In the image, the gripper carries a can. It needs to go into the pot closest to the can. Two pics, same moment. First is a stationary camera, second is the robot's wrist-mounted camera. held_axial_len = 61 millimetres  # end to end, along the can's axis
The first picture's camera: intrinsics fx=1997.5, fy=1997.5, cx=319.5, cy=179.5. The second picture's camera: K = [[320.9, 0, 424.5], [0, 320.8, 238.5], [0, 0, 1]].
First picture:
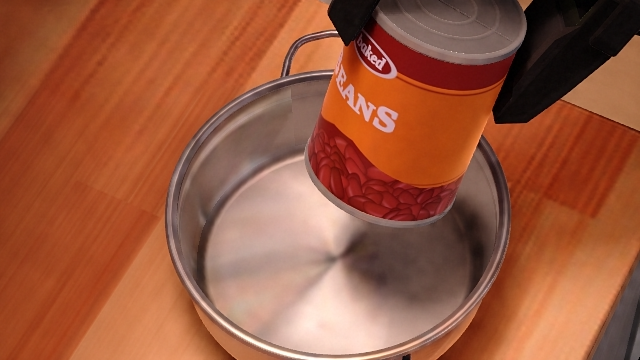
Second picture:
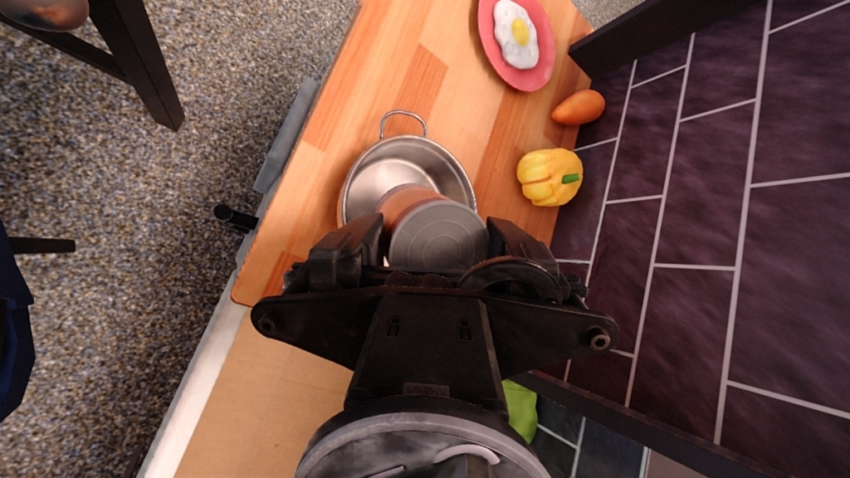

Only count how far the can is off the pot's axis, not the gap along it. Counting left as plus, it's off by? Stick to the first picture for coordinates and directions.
-12.0 mm
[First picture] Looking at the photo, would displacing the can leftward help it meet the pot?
Yes
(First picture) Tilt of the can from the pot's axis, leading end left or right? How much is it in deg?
Left, 16°
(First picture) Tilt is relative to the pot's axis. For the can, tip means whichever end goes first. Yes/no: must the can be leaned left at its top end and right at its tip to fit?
yes
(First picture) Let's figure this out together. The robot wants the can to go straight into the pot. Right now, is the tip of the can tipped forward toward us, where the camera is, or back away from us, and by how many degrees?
Forward toward us, 17 degrees.
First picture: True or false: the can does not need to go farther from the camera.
True
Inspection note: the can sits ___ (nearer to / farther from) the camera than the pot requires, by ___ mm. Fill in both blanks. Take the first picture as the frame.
Farther from, 5.5 mm
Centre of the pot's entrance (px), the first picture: (337, 209)
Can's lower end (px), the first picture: (379, 173)
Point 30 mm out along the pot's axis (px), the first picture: (336, 150)
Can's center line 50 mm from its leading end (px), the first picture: (433, 36)
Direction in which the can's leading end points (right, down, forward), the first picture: [-0.27, 0.73, 0.63]
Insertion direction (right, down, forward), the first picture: [0.01, 0.54, 0.84]
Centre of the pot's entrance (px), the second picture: (418, 212)
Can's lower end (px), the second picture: (410, 220)
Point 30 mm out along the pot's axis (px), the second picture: (445, 207)
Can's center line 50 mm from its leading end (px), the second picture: (434, 246)
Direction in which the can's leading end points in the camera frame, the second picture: [-0.26, -0.28, 0.92]
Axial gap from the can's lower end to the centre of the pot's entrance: 10.1 mm
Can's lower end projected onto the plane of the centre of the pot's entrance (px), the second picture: (402, 221)
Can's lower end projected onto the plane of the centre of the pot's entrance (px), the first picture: (379, 193)
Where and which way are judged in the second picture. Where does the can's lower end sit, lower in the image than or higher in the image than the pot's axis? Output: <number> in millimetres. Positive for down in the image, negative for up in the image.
4.3
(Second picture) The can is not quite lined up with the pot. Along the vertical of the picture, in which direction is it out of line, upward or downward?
Downward
